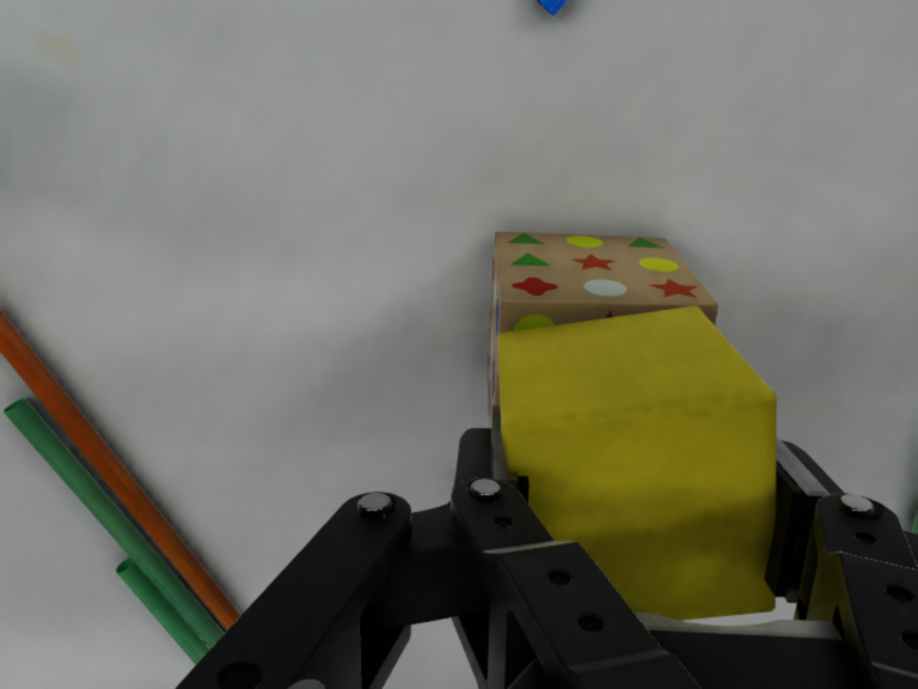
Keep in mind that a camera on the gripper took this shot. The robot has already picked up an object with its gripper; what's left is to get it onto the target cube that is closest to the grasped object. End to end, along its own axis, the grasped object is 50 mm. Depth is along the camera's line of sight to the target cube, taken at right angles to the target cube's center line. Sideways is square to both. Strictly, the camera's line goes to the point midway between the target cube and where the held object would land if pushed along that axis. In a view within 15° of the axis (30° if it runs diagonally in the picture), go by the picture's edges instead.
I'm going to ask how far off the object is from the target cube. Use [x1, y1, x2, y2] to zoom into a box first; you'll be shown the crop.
[300, 180, 740, 620]
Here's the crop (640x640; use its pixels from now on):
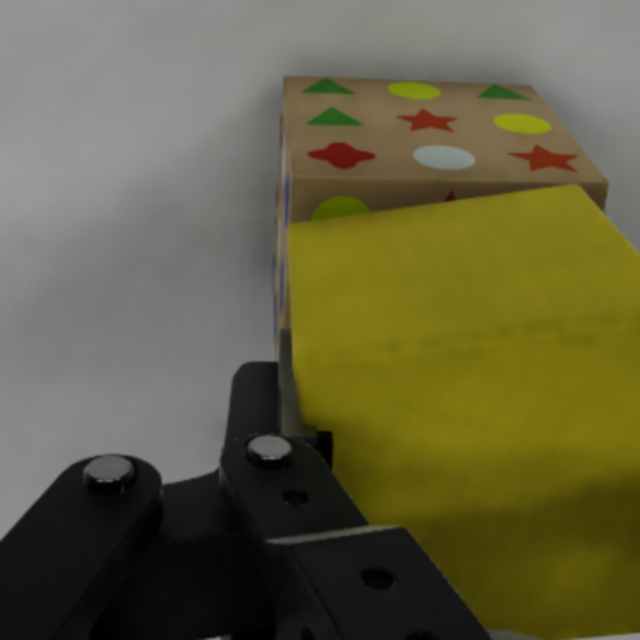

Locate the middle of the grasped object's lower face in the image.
(443, 331)

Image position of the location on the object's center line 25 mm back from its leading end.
(468, 404)

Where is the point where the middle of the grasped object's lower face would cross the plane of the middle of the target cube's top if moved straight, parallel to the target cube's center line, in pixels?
(439, 320)

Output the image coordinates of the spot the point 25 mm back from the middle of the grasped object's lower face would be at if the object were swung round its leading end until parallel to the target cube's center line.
(471, 418)

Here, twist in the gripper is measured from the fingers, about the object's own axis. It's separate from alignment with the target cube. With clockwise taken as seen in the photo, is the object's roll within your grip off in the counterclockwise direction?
Yes

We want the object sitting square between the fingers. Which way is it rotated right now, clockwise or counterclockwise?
Right now it's rotated counterclockwise, by 10°.

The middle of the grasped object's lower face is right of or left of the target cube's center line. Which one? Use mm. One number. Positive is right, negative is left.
0.4

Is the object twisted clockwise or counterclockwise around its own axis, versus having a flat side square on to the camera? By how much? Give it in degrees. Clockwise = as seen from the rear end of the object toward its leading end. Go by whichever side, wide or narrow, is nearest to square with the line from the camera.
12° clockwise

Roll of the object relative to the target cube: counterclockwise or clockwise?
Counterclockwise

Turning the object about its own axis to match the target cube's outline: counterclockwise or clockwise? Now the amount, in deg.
11° clockwise

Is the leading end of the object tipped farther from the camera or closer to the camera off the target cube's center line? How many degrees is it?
6° farther

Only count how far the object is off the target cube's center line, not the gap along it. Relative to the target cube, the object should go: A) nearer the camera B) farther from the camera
A

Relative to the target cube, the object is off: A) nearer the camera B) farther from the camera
B

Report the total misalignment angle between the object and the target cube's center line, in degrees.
6
